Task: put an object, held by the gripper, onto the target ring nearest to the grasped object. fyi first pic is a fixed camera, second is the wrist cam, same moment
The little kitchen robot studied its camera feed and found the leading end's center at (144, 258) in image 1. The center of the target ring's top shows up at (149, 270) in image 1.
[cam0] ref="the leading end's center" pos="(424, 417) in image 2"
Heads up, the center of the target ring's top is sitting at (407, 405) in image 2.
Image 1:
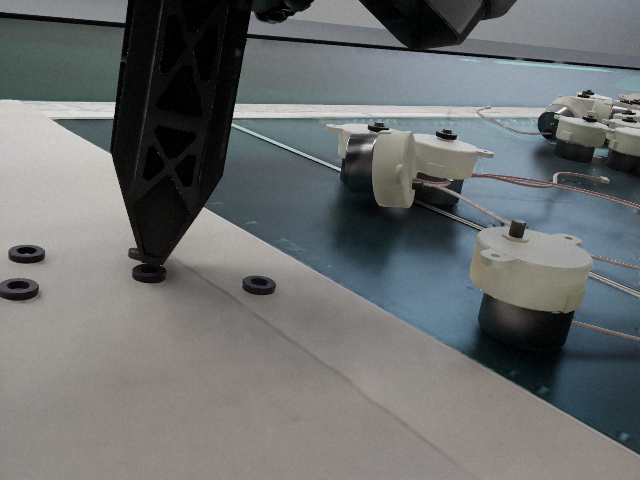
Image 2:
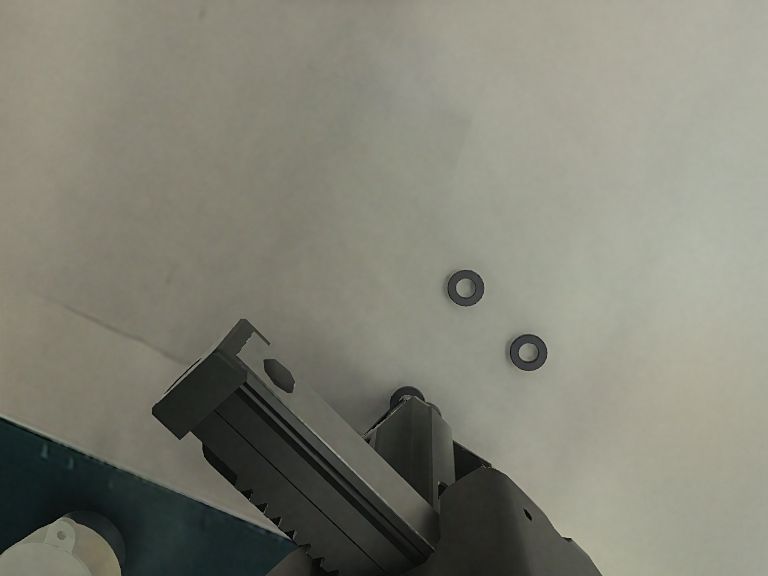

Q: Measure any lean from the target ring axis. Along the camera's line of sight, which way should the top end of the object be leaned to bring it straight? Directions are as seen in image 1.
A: Toward the camera
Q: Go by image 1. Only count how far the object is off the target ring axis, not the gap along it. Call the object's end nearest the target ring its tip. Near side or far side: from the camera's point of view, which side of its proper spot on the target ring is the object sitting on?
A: Far side
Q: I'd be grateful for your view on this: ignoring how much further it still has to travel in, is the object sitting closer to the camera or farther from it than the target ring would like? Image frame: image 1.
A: farther
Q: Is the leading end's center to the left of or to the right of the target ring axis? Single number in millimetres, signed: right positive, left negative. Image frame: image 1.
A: -2
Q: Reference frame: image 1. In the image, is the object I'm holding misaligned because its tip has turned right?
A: No
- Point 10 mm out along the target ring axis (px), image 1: (152, 236)
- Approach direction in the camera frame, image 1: [-0.14, 0.93, 0.33]
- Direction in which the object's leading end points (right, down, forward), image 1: [-0.19, 0.97, 0.11]
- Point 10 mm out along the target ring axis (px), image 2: (403, 415)
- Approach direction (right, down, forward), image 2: [0.13, -0.09, 0.99]
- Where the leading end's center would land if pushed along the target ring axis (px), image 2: (424, 416)
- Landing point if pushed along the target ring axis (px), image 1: (144, 262)
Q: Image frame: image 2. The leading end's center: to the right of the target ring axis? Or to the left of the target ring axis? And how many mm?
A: 5 mm right
